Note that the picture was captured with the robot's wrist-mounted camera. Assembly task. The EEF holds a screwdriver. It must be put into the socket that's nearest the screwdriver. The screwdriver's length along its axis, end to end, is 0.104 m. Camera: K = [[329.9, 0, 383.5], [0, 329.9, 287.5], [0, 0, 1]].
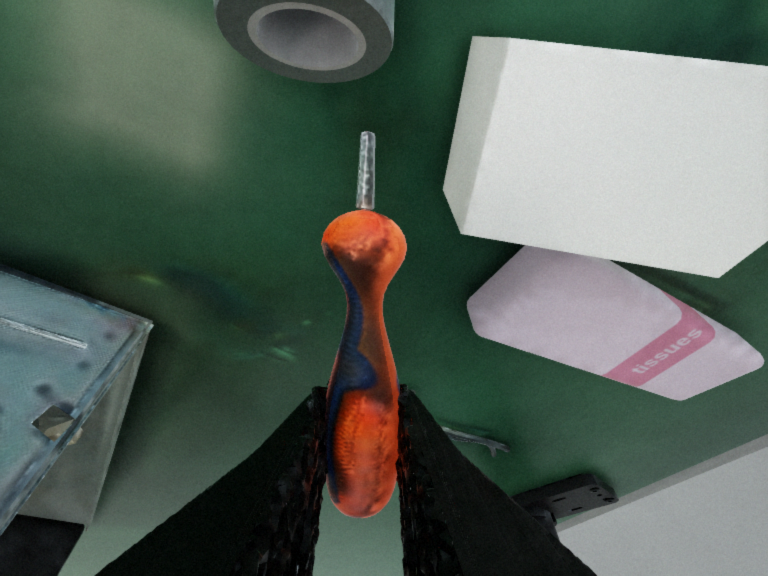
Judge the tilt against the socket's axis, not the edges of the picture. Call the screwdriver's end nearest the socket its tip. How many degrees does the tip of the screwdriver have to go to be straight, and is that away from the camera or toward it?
10°, away from the camera

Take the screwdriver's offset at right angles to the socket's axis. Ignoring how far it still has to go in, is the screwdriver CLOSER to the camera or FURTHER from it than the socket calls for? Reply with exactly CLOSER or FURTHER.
CLOSER

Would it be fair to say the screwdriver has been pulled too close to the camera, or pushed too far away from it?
pulled

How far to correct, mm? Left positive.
12.9 mm

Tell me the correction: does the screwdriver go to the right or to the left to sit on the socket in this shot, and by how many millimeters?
To the left, 12.9 millimeters

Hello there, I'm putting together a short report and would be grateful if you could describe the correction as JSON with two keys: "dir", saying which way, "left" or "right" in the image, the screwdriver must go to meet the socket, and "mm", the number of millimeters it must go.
{"dir": "left", "mm": 12.9}
